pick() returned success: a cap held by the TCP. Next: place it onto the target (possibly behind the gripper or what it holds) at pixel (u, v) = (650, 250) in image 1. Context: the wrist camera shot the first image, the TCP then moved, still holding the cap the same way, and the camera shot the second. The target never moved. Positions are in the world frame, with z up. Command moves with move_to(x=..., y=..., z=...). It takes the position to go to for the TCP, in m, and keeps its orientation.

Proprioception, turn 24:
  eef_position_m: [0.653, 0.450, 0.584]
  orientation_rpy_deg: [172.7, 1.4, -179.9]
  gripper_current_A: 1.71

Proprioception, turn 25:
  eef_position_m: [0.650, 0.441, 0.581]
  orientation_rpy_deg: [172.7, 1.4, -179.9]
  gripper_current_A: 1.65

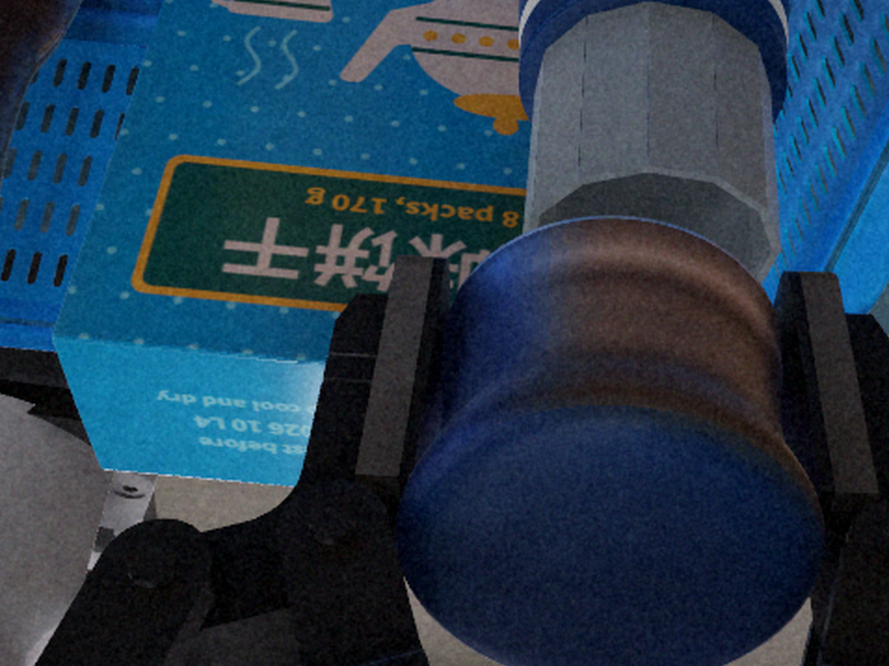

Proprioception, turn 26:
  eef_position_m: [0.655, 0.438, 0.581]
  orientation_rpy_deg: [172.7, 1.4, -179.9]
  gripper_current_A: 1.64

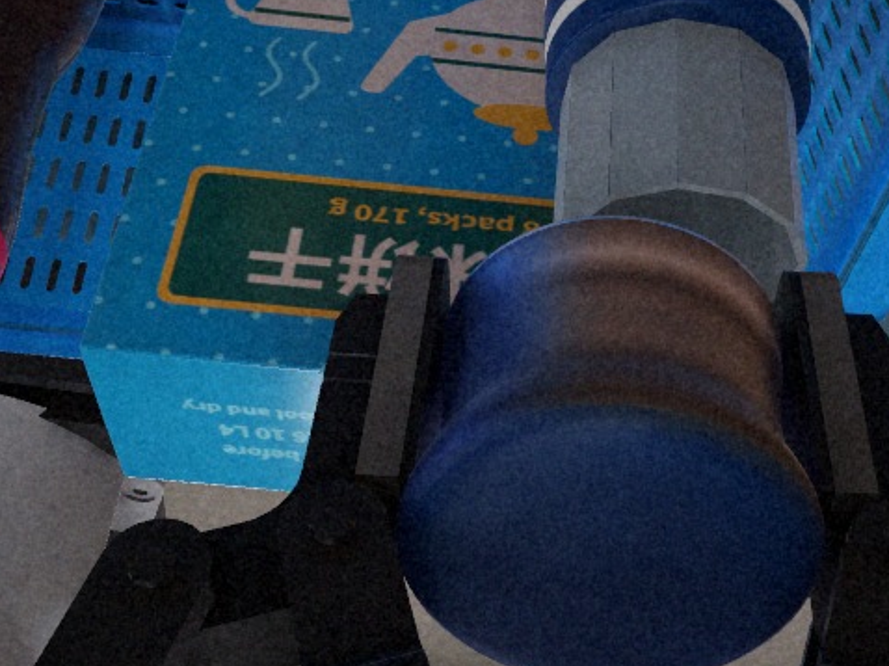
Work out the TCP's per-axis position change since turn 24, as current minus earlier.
[0.002, -0.012, -0.003]
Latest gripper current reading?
1.64 A
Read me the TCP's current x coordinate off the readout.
0.655
